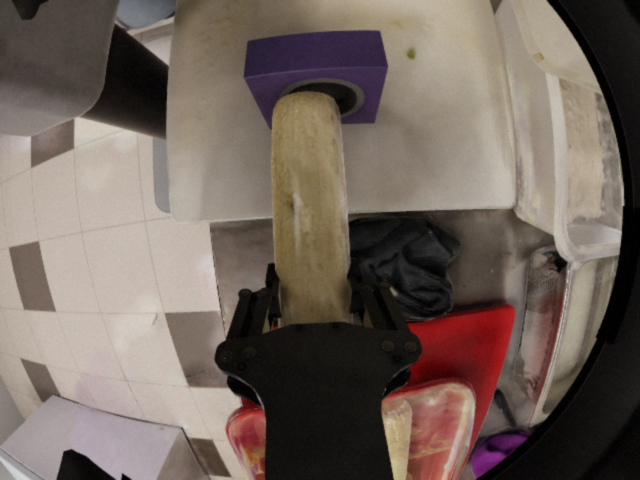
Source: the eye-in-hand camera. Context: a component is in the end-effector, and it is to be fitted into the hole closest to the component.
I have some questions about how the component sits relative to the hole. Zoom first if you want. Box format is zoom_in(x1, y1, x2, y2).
zoom_in(160, 30, 500, 370)
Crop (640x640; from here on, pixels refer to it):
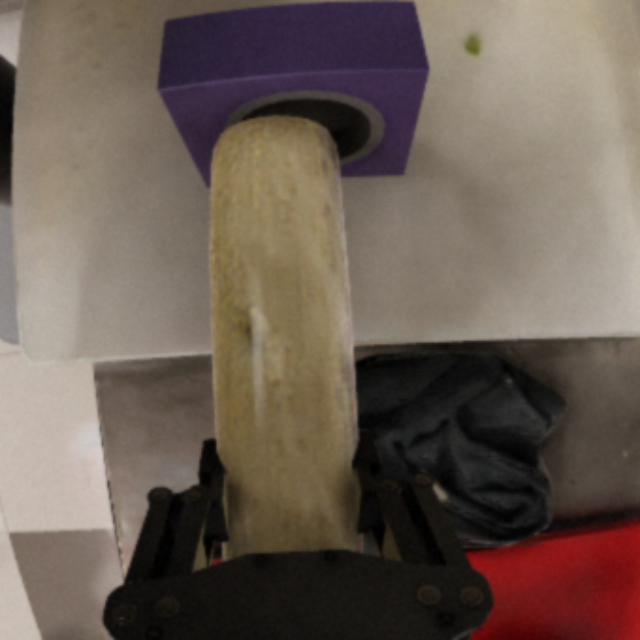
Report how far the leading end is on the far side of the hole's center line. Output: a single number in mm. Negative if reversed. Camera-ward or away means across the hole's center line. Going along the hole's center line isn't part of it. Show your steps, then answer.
Leading end at (274, 137), hole at (304, 134)
Gap along the axis ≈ 1.4 mm
Pushed straight in, it lands at (274, 133)
Its miss has a component of 1.9 px towards the camera
Scale that way ≈ 1.42 px/mm
Offset = 1.9 / 1.42 = 1.3 mm
Answer: -1.3
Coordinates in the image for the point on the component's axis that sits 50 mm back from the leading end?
(279, 260)
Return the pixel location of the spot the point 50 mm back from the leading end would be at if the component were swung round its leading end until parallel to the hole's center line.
(278, 260)
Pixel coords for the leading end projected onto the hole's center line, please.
(304, 137)
